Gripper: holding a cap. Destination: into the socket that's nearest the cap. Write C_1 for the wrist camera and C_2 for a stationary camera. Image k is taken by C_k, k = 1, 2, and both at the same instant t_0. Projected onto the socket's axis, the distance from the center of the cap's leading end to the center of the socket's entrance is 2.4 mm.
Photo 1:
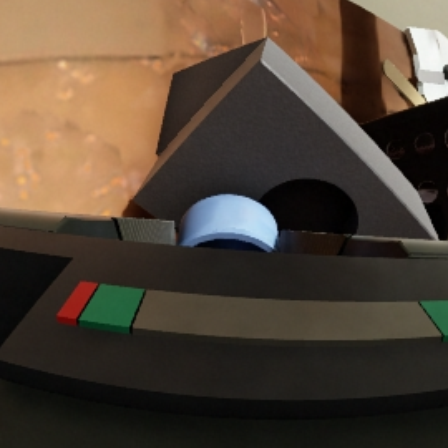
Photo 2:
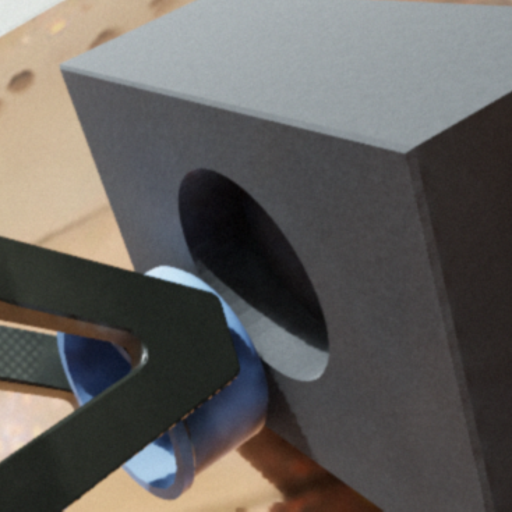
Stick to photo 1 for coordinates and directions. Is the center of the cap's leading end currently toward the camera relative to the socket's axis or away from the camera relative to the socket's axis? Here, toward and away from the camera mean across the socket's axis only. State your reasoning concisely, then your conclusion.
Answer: Photo 1: leading end at (228, 231), socket at (305, 225)
Photo 2: leading end at (209, 345), socket at (247, 275)
Let g be the gap along the axis, d the offset away from photo 1's camera, and s the offset to the right in photo 1
s ≈ -24.8 mm
In photo 1 it looks 1.3 mm out along the axis: 0.62 g + 0.77 d + 0.13 s = 1.3
In photo 2 it looks 11.7 mm out along the axis: 0.92 g - 0.05 d - 0.39 s = 11.7
Solving: g = 2.4 mm, d = 3.9 mm
=> Away
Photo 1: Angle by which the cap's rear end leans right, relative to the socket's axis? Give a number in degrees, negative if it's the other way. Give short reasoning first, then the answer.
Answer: Leading end at (228, 231)
10 mm back along its center line: (227, 252)
If it were straight, that would be at (223, 251)
The difference has a component of 3.8 px right
At about 3.23 px/mm, that's 3.8 / 3.23 = 1.2 mm
Its rear end leans asin(1.2 / 10) = 7° that way, so its leading end points left
=> +7
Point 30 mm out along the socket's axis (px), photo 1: (306, 295)
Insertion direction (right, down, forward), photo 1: [0.14, -0.57, 0.81]
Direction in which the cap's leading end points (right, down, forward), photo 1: [0.02, -0.59, 0.81]
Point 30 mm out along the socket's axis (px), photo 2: (76, 377)
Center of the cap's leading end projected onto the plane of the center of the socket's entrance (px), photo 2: (221, 339)
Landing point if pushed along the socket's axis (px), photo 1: (229, 226)
